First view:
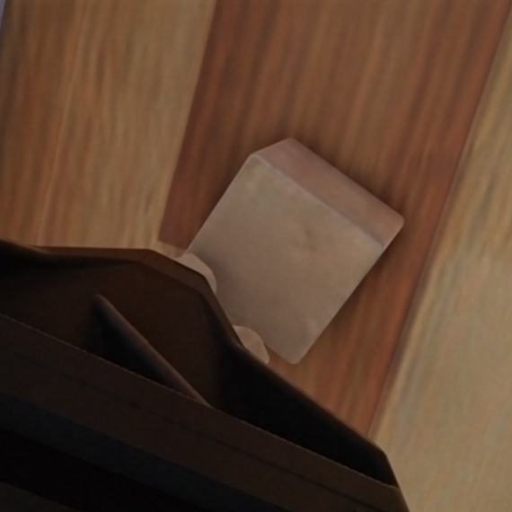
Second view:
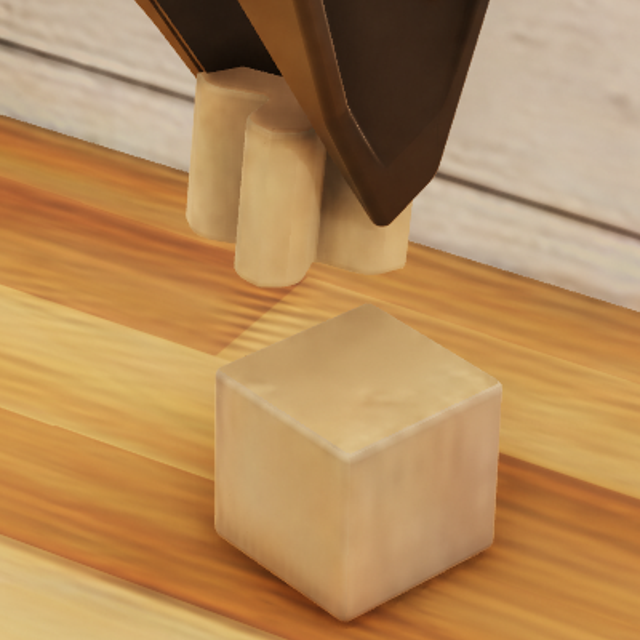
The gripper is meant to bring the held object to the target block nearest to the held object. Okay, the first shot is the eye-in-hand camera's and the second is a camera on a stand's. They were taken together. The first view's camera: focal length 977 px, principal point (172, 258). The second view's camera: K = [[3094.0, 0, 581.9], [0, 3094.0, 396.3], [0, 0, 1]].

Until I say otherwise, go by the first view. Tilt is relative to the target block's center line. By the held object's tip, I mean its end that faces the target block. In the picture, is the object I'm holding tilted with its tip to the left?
No
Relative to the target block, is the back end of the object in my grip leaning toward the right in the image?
No
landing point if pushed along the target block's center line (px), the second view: (292, 314)
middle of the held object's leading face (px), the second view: (293, 245)
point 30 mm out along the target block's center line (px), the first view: (224, 301)
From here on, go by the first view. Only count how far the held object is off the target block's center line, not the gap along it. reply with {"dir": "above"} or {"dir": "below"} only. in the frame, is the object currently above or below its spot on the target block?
{"dir": "below"}
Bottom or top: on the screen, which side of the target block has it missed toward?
bottom
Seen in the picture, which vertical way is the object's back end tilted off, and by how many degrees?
Up, 2°
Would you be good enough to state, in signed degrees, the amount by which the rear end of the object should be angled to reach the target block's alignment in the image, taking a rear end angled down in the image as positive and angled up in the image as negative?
+2°
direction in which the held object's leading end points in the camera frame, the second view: [-0.13, 0.88, 0.46]
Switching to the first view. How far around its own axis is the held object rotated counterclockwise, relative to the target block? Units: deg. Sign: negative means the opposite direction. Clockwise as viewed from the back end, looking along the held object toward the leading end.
-14
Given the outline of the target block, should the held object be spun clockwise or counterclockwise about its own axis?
counterclockwise
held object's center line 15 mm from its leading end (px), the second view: (302, 152)
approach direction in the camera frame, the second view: [-0.07, 0.84, 0.54]
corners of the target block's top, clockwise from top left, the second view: (211, 365), (369, 296), (507, 380), (348, 456)
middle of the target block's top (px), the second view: (359, 372)
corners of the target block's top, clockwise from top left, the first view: (251, 150), (386, 248), (293, 369), (169, 274)
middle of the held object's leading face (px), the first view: (189, 342)
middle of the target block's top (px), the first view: (272, 261)
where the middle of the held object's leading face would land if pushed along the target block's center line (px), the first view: (209, 324)
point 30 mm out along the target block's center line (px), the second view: (365, 192)
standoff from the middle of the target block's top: 11.8 mm
